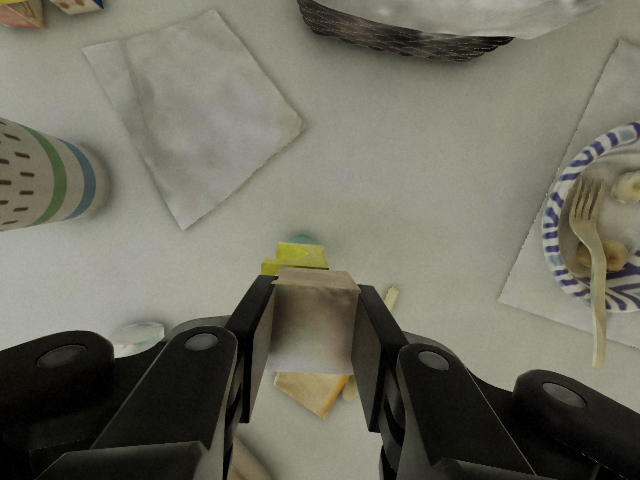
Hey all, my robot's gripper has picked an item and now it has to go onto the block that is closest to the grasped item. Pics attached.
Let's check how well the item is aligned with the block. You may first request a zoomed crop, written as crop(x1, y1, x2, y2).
crop(210, 210, 390, 390)
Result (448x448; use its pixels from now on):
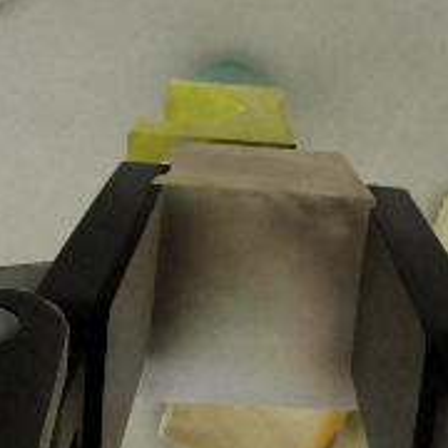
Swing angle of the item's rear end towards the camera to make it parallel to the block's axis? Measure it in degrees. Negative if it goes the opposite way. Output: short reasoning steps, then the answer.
If it were straight, the item would be seen about 22° from end-on
It's seen about 18° from end-on
Its rear end leans 22 - 18 = 4° towards the camera, so its leading end points away from the camera
=> -4
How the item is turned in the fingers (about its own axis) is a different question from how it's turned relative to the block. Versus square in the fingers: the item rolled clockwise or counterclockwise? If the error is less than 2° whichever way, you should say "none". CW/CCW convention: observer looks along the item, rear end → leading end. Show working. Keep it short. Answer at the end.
Across its leading end, its midline runs from (168,222) to (335,233)
Square in the fingers, that would run from (168,221) to (335,235)
So it's rolled about 1° counterclockwise
=> none
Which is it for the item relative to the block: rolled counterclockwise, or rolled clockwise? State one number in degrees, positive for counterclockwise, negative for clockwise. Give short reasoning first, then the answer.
Across its leading end, its midline runs from (168,222) to (335,233)
Matched to the block, that would run from (168,222) to (335,233)
So it's rolled about 0°
=> 0
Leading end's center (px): (252,228)
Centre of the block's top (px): (207,219)
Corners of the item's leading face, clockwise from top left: (174,139), (342,152), (327,314), (162,303)
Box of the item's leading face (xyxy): [162, 139, 342, 314]
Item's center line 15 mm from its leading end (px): (253,261)
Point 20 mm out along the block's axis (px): (197,270)
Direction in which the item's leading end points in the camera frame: [-0.04, -0.08, 1.00]
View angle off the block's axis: 21°
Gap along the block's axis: 4.1 mm
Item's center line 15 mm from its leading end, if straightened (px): (252,267)
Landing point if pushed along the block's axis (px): (252,219)
